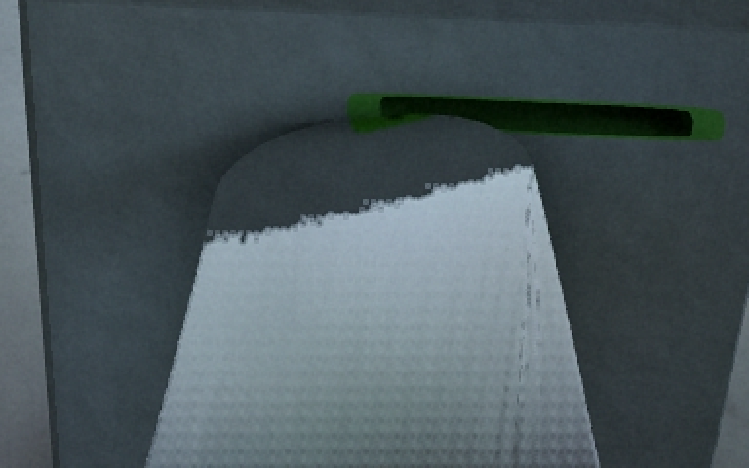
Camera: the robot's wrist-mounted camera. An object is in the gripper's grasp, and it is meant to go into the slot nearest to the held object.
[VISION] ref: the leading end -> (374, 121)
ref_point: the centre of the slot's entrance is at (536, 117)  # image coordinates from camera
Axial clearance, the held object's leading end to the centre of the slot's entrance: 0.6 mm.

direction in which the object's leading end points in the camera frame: [0.02, -0.42, 0.91]
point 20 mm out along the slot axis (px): (562, 231)
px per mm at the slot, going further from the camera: 9.1
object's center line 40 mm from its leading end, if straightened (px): (374, 394)
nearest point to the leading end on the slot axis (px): (536, 120)
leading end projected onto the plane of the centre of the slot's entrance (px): (374, 118)

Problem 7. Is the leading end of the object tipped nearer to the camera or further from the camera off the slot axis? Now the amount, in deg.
further, 1°

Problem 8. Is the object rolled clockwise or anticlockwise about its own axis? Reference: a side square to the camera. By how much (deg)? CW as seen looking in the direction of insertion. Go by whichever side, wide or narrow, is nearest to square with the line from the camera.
anticlockwise, 7°

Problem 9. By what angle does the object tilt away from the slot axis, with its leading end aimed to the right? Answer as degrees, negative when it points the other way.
0

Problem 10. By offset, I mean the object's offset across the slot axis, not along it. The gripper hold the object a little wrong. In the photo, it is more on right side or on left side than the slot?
Left side

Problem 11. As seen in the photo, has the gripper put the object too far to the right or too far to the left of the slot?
It has put it too far to the left.
